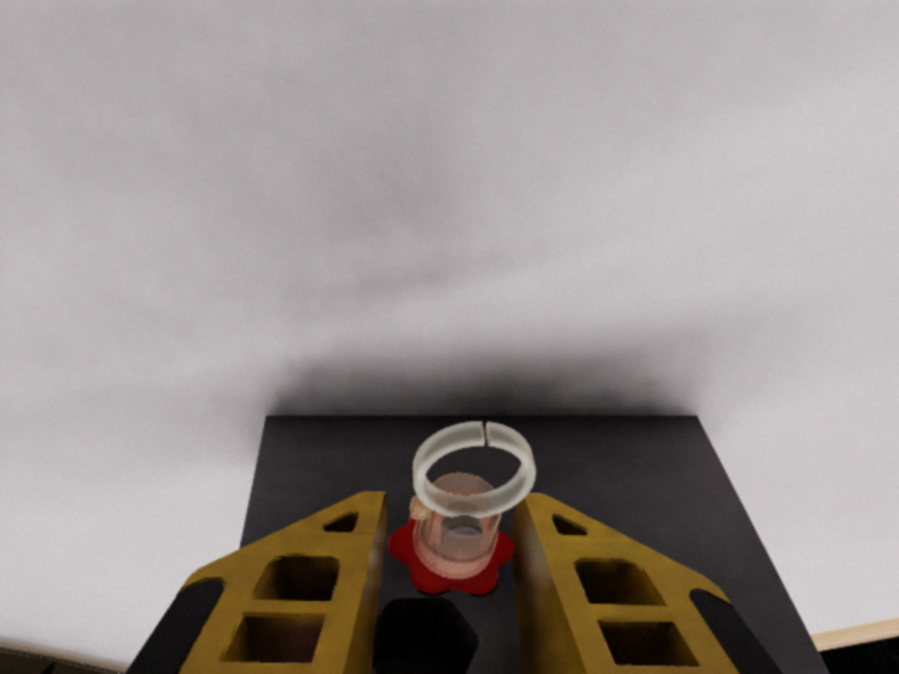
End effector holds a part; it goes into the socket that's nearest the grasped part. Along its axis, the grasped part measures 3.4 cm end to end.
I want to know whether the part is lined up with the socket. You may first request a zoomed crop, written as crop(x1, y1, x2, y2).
crop(280, 334, 620, 674)
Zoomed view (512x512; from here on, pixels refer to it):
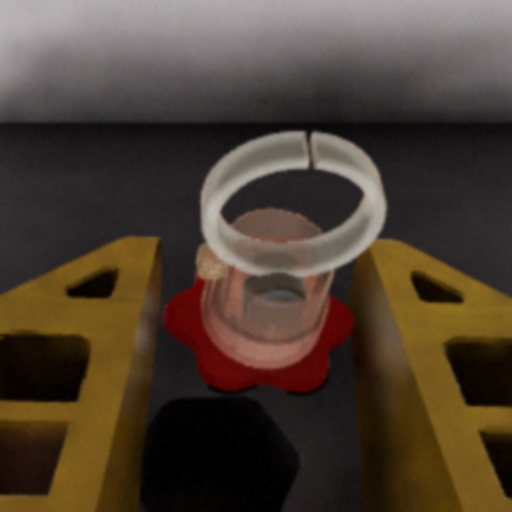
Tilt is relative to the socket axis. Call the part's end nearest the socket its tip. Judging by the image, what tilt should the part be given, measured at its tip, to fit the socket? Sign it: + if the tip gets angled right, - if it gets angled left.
4°
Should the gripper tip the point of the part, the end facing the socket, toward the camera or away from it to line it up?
Away from it
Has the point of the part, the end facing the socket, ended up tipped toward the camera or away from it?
Toward the camera
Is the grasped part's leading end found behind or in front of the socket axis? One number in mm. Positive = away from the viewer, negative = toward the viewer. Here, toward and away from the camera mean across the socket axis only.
+7
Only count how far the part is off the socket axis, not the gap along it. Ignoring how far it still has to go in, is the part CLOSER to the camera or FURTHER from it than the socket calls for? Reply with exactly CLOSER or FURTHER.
FURTHER
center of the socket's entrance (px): (213, 465)
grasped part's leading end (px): (256, 328)
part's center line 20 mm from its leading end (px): (286, 229)
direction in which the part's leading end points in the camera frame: [-0.17, 0.79, 0.58]
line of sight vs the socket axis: 22°
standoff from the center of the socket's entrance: 28 mm
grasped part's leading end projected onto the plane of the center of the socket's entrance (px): (240, 423)
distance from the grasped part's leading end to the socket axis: 7 mm
